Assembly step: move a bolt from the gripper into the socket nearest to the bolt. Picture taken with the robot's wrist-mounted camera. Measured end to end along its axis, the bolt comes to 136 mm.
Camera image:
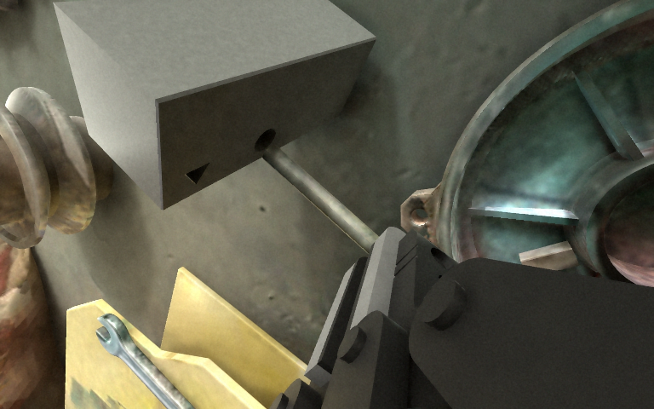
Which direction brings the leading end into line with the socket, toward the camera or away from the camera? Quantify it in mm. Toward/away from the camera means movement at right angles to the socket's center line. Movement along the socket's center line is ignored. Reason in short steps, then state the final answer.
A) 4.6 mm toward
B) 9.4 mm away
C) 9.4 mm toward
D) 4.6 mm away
Leading end at (269, 151), socket at (265, 140)
Gap along the axis ≈ 1.3 mm
Pushed straight in, it lands at (266, 149)
Its miss has a component of 6.6 px away from the camera
Scale that way ≈ 1.44 px/mm
Offset = 6.6 / 1.44 = 4.6 mm
Final answer: A
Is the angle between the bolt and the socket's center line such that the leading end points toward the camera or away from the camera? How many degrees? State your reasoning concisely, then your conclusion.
If it were straight, the bolt would be seen about 67° from end-on
It's seen about 68° from end-on
Its tail end leans 68 - 67 = 1° away from the camera, so its leading end points toward the camera
Final answer: Toward, 1°
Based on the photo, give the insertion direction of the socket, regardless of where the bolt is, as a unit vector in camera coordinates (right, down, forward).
[-0.73, -0.66, 0.16]
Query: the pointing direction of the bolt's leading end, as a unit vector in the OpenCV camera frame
[-0.74, -0.66, 0.14]
